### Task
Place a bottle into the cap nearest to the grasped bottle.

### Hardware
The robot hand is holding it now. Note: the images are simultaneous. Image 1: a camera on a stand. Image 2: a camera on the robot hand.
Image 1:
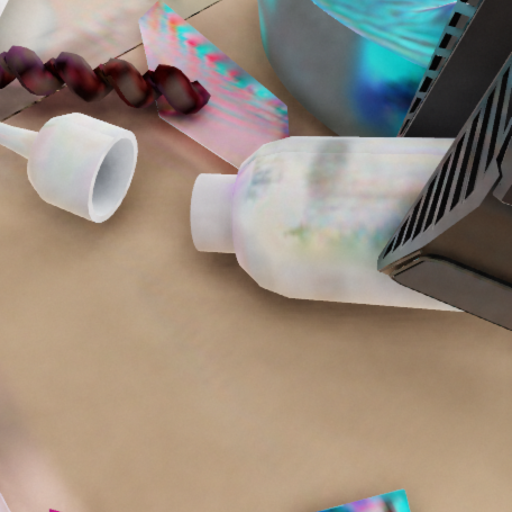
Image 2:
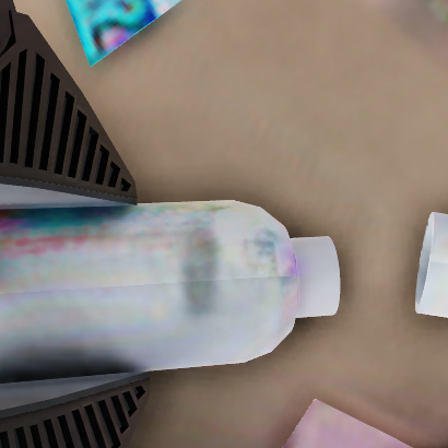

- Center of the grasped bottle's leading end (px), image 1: [201, 212]
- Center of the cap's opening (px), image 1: [113, 176]
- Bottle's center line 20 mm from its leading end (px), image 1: [301, 216]
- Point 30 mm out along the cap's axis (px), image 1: [250, 229]
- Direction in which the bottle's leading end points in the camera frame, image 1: [-0.92, 0.01, 0.40]
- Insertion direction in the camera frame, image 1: [-0.85, -0.29, 0.45]
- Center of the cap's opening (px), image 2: [424, 262]
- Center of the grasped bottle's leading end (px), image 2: [329, 275]
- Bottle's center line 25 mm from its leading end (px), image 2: [200, 283]
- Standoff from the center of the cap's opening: 18 mm
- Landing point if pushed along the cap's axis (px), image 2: [417, 289]
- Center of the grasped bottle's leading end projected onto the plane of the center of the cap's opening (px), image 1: [126, 183]

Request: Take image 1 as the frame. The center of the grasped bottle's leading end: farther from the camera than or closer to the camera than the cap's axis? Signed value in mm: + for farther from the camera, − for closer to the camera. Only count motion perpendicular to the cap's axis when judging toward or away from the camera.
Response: 8

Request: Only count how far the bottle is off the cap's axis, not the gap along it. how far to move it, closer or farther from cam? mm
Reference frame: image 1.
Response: closer, 8 mm

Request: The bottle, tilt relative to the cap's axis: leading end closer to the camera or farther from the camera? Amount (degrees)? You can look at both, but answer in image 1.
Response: 0°

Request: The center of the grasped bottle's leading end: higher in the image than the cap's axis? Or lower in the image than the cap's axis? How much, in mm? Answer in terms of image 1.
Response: 0 mm

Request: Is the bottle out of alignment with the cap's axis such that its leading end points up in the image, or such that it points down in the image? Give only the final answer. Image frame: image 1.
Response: Down

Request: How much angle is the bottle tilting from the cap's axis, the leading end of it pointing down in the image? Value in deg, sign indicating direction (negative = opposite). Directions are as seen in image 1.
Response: 18

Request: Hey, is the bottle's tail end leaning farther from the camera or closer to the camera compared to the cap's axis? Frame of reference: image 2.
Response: Closer

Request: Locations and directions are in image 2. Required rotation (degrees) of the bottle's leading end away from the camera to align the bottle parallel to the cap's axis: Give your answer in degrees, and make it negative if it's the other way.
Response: -13
